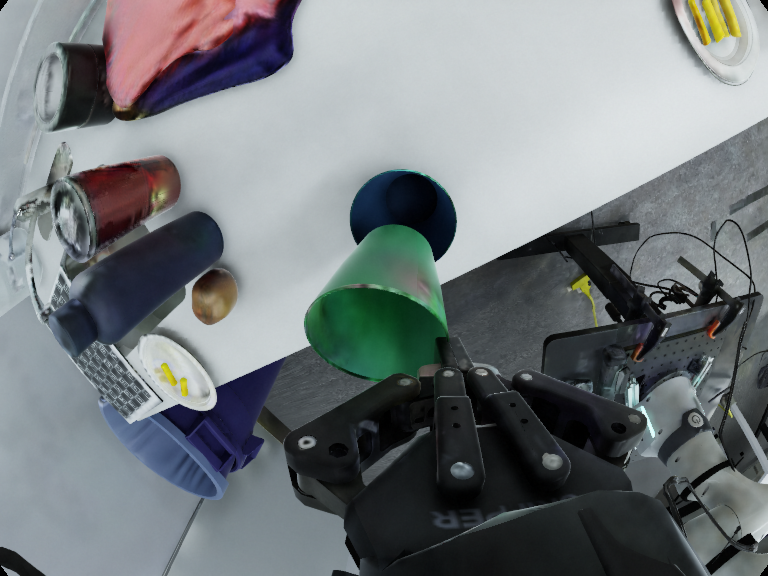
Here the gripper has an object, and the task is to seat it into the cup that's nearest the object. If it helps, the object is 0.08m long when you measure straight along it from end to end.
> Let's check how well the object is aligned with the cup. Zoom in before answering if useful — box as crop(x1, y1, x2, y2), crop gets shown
crop(230, 110, 540, 420)
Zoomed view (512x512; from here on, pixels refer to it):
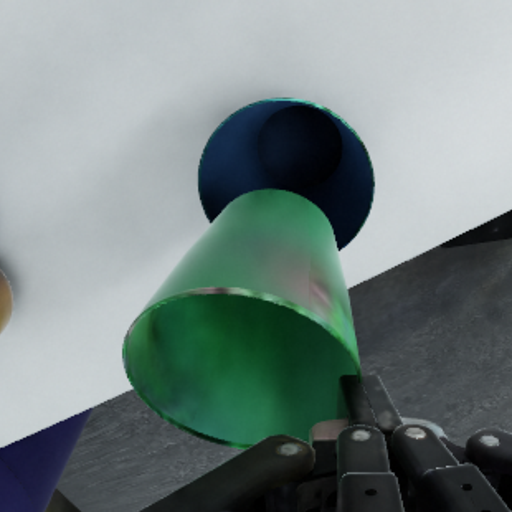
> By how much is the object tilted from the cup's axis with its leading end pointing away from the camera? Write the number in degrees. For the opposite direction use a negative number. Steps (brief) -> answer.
If it were straight, the object would be seen about 24° from end-on
It's seen about 36° from end-on
Its rear end leans 36 - 24 = 12° further from the camera, so its leading end points nearer to the camera
Final answer: -12
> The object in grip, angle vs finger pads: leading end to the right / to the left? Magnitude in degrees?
8° right
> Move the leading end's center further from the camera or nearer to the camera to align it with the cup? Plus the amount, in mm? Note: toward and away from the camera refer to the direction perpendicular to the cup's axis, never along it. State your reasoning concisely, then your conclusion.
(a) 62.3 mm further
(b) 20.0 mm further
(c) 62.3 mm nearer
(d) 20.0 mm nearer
Leading end at (274, 240), cup at (284, 186)
Gap along the axis ≈ 15.0 mm
Pushed straight in, it lands at (278, 228)
Its miss has a component of 41.7 px further from the camera
Scale that way ≈ 2.08 px/mm
Offset = 41.7 / 2.08 = 20.0 mm
Final answer: d
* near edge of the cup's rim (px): (310, 104)
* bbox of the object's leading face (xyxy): [215, 188, 334, 287]
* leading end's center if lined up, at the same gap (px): (281, 197)
